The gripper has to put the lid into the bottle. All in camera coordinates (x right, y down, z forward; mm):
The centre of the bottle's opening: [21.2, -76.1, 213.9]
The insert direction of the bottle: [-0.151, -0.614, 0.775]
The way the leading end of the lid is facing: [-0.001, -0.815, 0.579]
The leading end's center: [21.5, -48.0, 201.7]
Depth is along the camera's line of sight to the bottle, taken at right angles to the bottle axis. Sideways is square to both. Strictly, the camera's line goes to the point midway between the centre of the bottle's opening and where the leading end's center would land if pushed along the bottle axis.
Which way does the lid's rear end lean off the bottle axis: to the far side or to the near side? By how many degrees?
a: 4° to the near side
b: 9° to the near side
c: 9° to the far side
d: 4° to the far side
c
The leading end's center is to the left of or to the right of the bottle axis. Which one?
Left
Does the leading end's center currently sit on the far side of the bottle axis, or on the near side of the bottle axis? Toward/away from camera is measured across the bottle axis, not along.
Far side
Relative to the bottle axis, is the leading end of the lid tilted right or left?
Right
